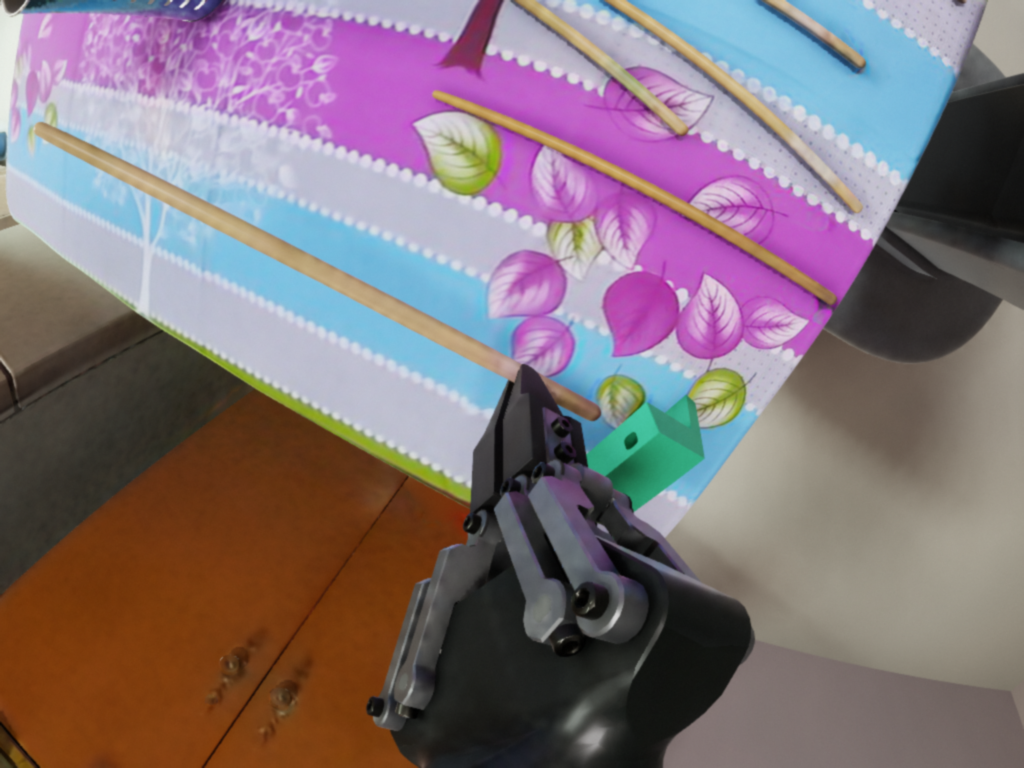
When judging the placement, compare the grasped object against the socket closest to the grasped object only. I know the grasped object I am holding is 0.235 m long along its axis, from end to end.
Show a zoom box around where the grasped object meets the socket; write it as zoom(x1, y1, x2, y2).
zoom(540, 350, 710, 520)
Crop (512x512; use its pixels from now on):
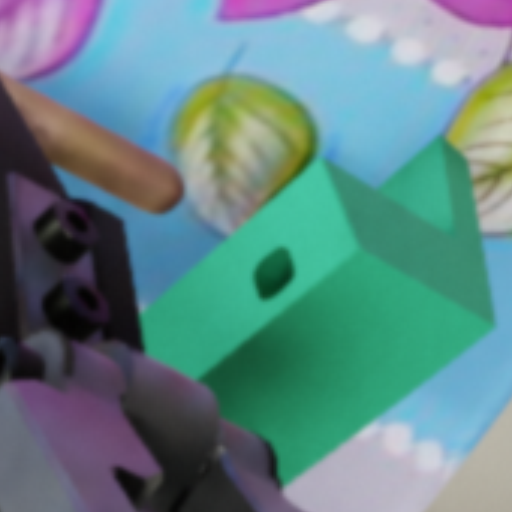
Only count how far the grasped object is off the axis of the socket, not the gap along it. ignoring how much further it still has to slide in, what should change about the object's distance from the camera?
make it farther
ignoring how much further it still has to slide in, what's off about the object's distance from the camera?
it's too close
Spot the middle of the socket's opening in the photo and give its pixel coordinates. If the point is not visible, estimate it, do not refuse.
(273, 273)
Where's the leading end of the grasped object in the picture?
(175, 196)
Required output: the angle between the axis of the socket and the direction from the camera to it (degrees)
48 degrees
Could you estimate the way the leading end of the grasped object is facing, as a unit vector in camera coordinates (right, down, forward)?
[0.80, 0.41, 0.44]
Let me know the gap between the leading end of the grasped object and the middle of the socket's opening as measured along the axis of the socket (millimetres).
30.8 mm
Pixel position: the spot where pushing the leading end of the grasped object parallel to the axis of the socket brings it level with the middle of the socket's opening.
(322, 276)
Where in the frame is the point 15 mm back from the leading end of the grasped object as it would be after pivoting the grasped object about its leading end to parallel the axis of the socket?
(92, 151)
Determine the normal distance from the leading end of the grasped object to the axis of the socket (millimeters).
10.1 mm
